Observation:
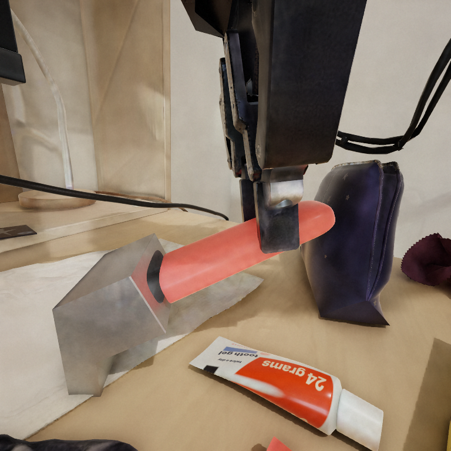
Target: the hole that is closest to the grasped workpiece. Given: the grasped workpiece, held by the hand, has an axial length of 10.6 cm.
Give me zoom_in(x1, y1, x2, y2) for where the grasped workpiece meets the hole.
zoom_in(120, 160, 360, 400)
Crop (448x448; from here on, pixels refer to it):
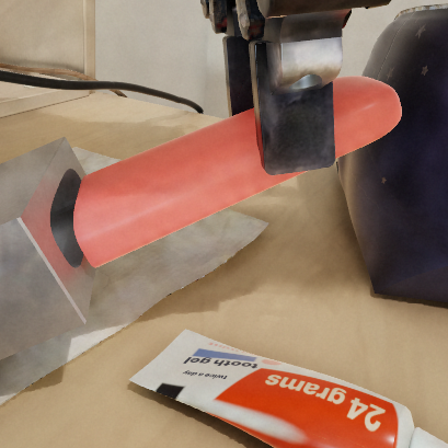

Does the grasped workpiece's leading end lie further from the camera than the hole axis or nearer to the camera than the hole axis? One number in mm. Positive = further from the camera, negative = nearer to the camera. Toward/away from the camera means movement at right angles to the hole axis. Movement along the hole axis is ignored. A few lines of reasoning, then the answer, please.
Leading end at (89, 216), hole at (73, 211)
Gap along the axis ≈ 2.7 mm
Pushed straight in, it lands at (82, 219)
Its miss has a component of 5.3 px further from the camera
Scale that way ≈ 1.09 px/mm
Offset = 5.3 / 1.09 = 4.9 mm
=> 4.9

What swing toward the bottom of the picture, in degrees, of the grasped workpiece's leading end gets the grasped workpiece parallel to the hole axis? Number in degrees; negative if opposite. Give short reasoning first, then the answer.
Leading end at (89, 216)
50 mm back along its center line: (226, 157)
If it were straight, that would be at (226, 158)
The difference has a component of 0.4 px toward the top of the picture
At about 3.01 px/mm, that's 0.4 / 3.01 = 0.1 mm
Its rear end leans asin(0.1 / 50) = 0° that way
=> 0

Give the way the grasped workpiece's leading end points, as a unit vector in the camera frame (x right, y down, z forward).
[-0.92, 0.40, 0.01]

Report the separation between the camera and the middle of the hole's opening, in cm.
14.6 cm

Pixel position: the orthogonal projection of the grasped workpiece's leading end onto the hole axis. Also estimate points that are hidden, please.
(81, 208)
